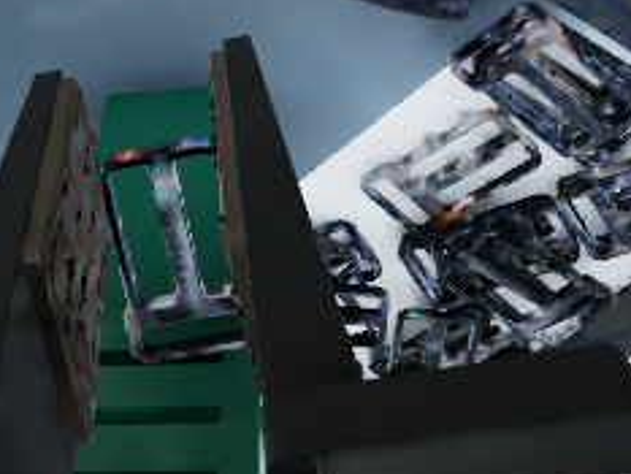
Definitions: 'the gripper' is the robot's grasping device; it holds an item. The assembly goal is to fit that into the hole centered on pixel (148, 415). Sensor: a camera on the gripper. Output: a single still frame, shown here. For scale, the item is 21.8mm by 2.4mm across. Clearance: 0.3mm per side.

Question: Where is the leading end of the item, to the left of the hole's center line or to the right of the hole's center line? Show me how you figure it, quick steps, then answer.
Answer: Leading end at [204, 350], hole at [148, 415]
Gap along the axis ≈ 5.2 mm
Pushed straight in, it lands at [209, 372]
Its miss has a component of 70.4 px to the right
Scale that way ≈ 6.46 px/mm
Offset = 70.4 / 6.46 = 10.9 mm
Answer: right
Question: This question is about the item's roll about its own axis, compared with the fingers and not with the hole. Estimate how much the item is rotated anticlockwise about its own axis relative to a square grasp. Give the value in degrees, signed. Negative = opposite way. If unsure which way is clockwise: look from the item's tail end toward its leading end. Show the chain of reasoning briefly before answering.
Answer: Across its leading end, its midline runs from [137, 362] to [271, 338]
Square in the fingers, that would run from [137, 360] to [271, 339]
So it's rolled about 2° anticlockwise
Answer: 2
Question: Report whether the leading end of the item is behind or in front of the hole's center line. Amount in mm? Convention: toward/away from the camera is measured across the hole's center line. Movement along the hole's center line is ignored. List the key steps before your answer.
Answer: Leading end at [204, 350], hole at [148, 415]
Gap along the axis ≈ 5.2 mm
Pushed straight in, it lands at [209, 372]
Its miss has a component of 22.8 px away from the viewer
Scale that way ≈ 5.64 px/mm
Offset = 22.8 / 5.64 = 4.0 mm
Answer: behind, 4.0 mm
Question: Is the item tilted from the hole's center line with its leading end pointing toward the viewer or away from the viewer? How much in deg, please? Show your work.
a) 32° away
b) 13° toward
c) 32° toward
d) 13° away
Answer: If it were straight, the item would be seen about 39° from end-on
It's seen about 52° from end-on
Its tail end leans 52 - 39 = 13° away from the viewer, so its leading end points toward the viewer
Answer: b
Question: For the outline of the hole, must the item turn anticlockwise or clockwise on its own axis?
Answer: clockwise
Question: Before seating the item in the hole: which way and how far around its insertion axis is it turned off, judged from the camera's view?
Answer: counterclockwise 9°
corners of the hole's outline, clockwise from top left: [80, 408], [221, 405], [220, 423], [77, 425]
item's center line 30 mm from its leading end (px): [164, 181]
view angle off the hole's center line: 37°
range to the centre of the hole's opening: 18.5 cm
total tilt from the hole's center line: 13°
